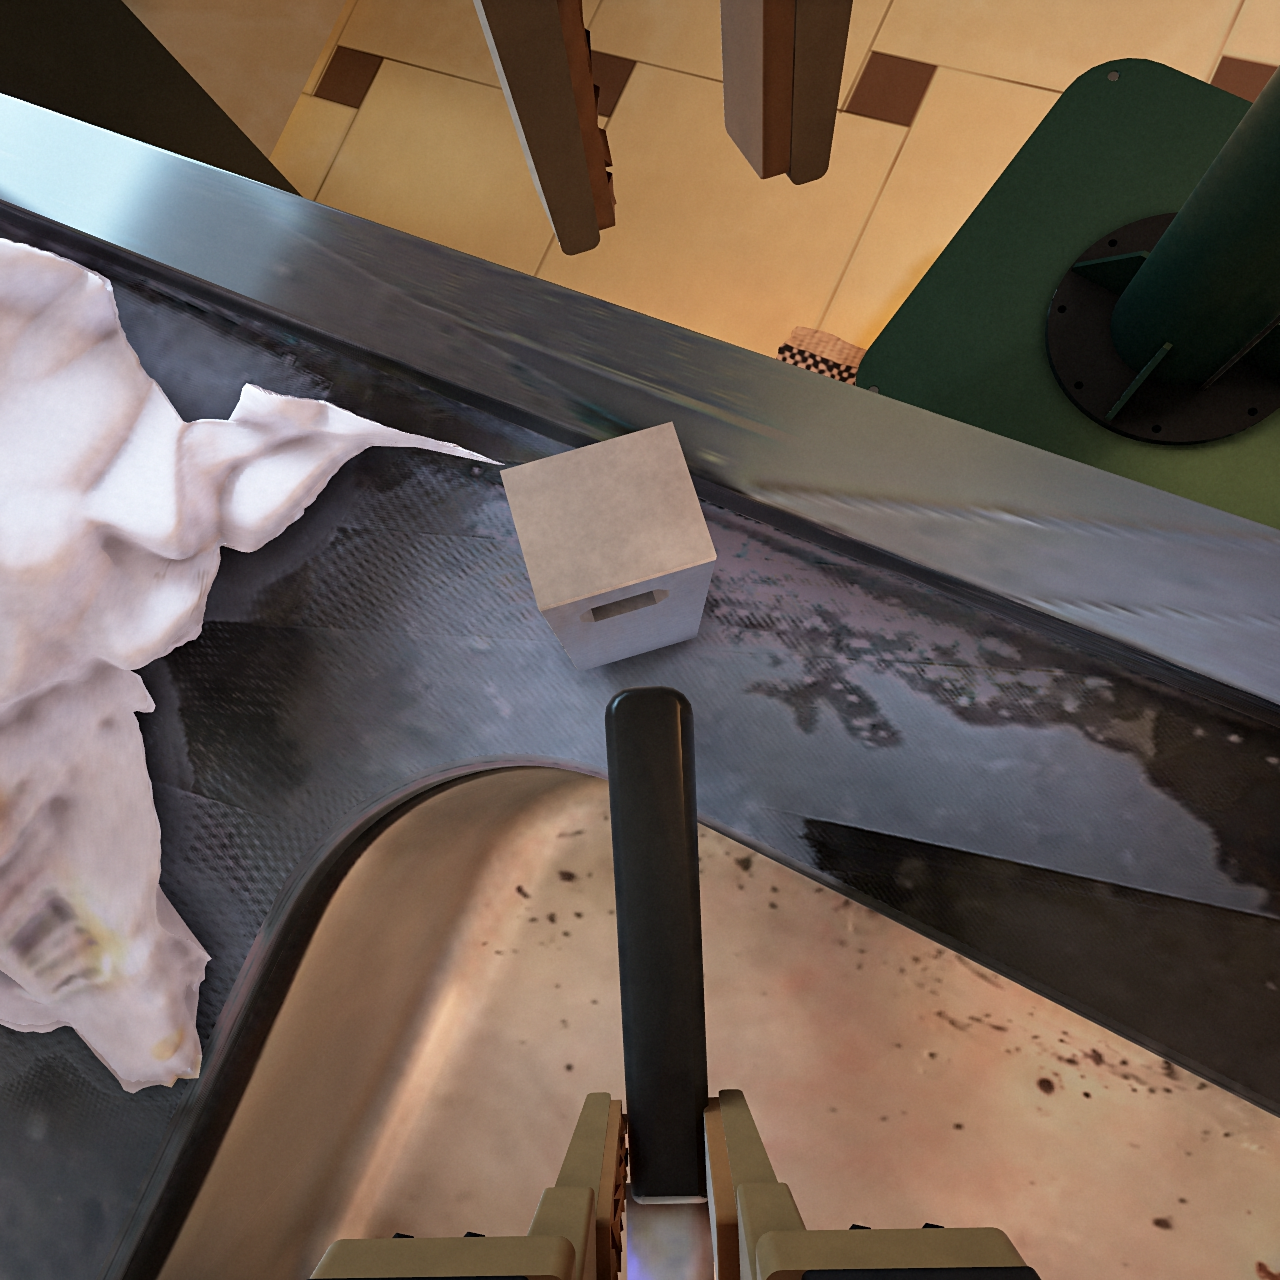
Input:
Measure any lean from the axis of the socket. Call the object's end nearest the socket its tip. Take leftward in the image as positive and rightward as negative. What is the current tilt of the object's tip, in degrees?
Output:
-13.9°

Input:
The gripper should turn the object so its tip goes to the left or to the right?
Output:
So the tip goes to the left.

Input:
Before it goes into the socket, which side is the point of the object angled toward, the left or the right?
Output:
It's angled toward the right.

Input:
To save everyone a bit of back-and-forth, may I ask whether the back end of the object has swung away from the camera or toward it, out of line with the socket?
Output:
Toward

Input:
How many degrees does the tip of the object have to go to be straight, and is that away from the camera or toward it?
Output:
4.1°, toward the camera
